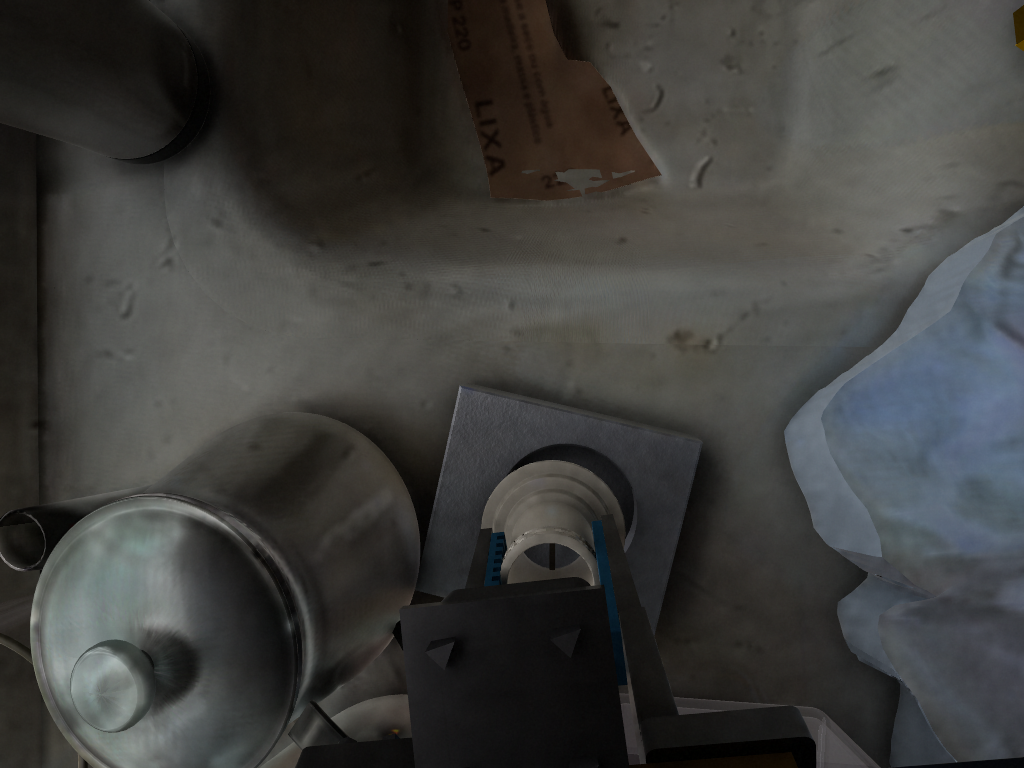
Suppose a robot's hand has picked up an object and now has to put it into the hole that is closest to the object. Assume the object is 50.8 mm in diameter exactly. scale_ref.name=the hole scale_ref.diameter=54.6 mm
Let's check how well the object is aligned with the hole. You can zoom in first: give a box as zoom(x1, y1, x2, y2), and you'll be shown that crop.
zoom(450, 430, 710, 690)
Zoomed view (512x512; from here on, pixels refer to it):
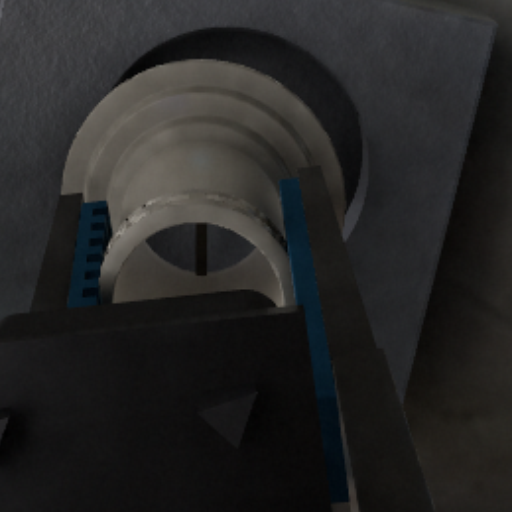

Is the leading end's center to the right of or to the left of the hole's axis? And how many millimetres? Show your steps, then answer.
Leading end at [202, 199], hole at [228, 164]
Gap along the axis ≈ 21.9 mm
Pushed straight in, it lands at [204, 166]
Its miss has a component of 24.2 px left
Scale that way ≈ 5.08 px/mm
Offset = 24.2 / 5.08 = 4.8 mm
So: Left, 4.8 mm

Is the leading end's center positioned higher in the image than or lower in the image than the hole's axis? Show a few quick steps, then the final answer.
Leading end at [202, 199], hole at [228, 164]
Gap along the axis ≈ 21.9 mm
Pushed straight in, it lands at [204, 166]
Its miss has a component of 3.0 px toward the bottom of the picture
Scale that way ≈ 5.0 px/mm
Offset = 3.0 / 5.0 = 0.6 mm
So: Lower
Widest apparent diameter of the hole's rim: 279 px
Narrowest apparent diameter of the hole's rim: 271 px
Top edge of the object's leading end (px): [202, 58]
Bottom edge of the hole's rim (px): [227, 300]
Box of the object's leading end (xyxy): [62, 59, 344, 337]
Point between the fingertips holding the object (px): [196, 231]
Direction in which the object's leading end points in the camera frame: [0.08, -0.04, 1.00]
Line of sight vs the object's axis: 16 degrees
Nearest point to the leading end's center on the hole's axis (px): [228, 196]
